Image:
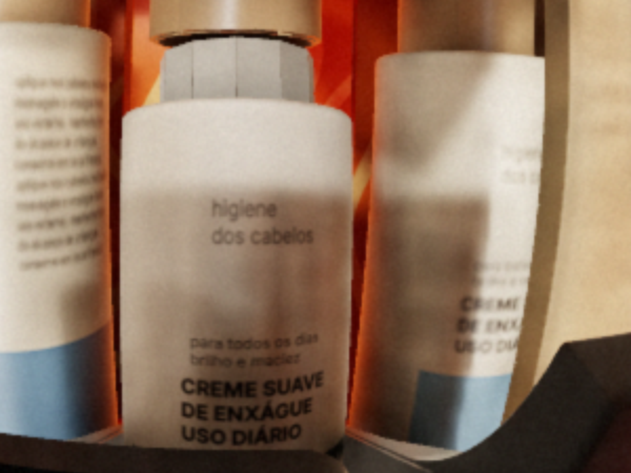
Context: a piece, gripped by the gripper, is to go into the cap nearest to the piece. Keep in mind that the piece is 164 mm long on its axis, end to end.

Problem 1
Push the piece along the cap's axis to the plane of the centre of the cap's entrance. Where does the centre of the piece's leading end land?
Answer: [237, 42]
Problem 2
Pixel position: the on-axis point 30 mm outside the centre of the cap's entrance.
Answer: [234, 156]
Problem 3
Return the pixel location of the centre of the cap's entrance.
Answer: [235, 43]
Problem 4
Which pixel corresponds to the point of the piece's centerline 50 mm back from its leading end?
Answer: [235, 254]
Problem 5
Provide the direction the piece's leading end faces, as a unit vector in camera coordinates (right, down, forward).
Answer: [0.01, -1.00, 0.07]
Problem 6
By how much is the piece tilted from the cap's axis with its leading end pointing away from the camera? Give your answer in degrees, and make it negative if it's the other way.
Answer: +10
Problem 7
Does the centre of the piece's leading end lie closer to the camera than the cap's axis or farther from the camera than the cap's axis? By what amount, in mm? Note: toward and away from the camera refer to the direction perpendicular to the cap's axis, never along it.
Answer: Can't tell exactly from this view: somewhere between 10.0 mm closer and 10.0 mm farther. I'd look again from closer, or from another side.
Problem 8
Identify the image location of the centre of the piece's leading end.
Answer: [236, 59]
